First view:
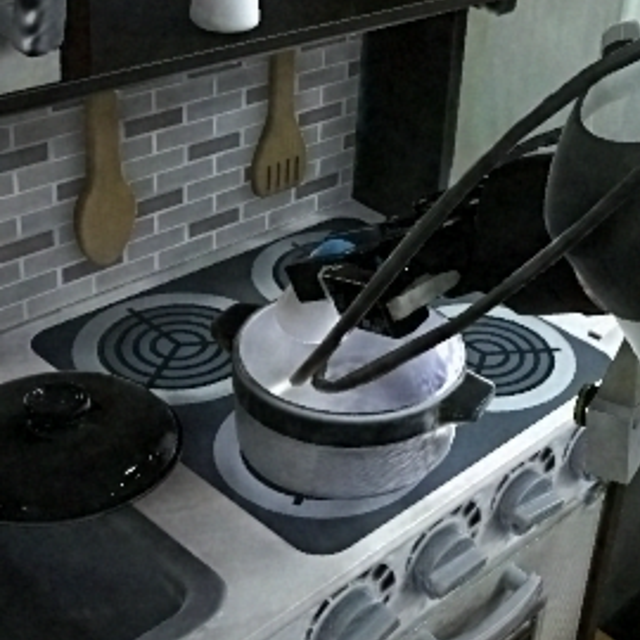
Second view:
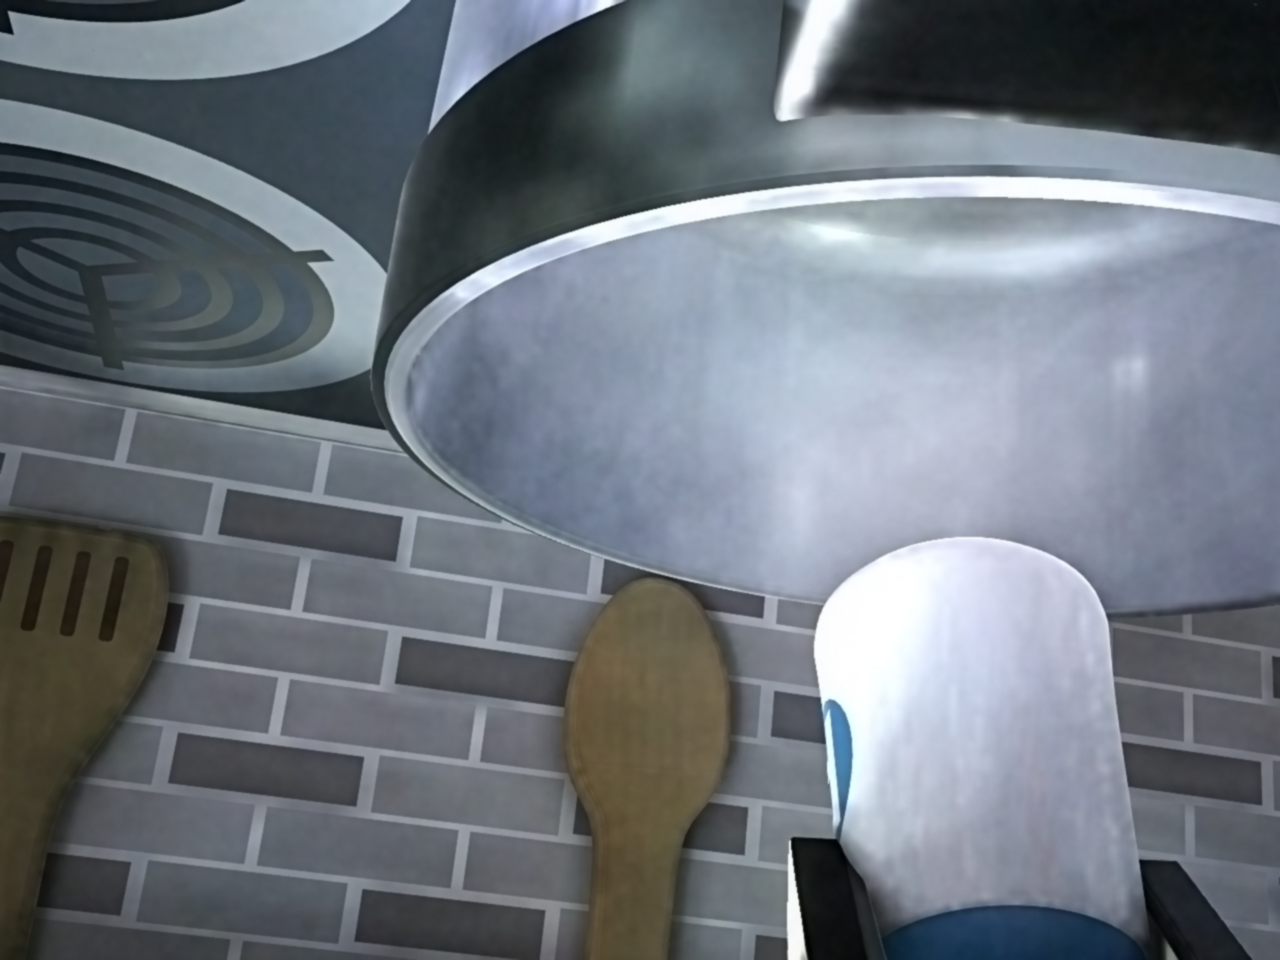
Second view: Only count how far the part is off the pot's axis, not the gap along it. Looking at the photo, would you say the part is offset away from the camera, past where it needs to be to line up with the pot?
Yes

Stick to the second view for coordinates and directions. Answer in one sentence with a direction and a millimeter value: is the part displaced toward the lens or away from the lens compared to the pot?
It is displaced 28.5 mm away from the lens.

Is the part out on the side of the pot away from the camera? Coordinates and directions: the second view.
Yes

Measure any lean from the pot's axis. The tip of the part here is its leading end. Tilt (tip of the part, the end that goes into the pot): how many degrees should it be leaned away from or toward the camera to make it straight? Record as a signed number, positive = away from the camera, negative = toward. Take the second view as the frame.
-26°

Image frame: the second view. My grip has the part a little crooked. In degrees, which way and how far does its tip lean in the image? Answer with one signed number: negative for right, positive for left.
7°

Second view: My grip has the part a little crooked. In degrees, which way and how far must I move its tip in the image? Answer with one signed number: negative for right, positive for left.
-7°
